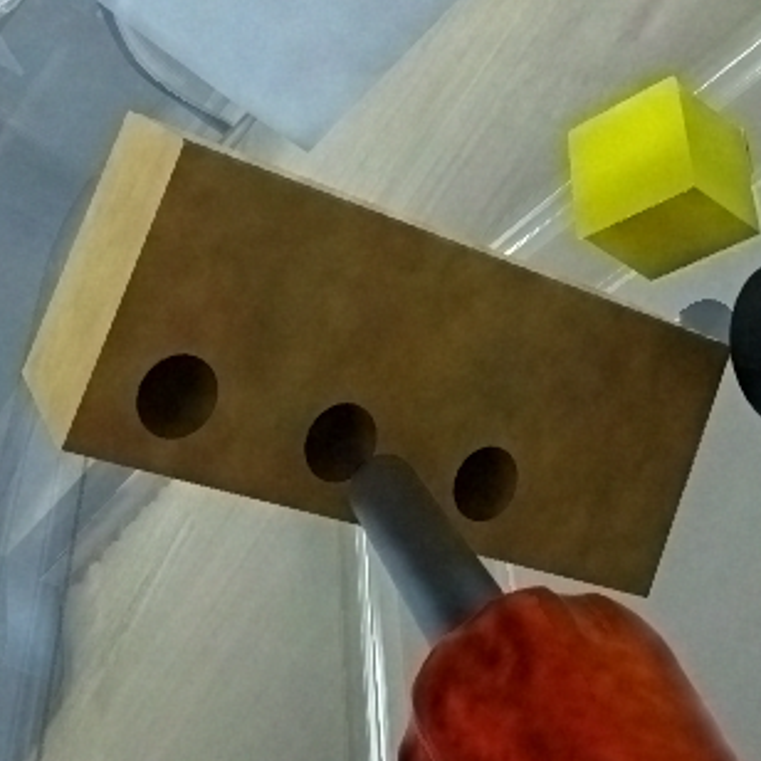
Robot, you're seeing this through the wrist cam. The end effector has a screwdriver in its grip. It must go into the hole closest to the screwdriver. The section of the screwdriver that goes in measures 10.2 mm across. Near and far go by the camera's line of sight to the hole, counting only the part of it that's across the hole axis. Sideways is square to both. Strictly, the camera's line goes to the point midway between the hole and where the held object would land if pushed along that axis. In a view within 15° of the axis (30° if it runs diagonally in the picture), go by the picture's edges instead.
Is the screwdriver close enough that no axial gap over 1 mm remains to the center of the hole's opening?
no

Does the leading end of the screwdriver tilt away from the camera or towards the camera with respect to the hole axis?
away

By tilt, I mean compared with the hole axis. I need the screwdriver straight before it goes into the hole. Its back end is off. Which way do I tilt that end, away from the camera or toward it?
Away from the camera.
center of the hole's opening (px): x=341, y=442
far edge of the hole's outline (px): x=365, y=466
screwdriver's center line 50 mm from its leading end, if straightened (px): x=615, y=713

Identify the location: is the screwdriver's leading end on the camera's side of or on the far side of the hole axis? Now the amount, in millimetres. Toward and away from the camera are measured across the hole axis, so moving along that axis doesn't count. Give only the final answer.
camera's side, 2.0 mm
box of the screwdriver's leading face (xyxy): [346, 451, 416, 523]
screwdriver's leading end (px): x=381, y=487
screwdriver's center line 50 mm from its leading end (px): x=527, y=714
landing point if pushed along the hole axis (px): x=330, y=438
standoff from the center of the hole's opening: 17.0 mm
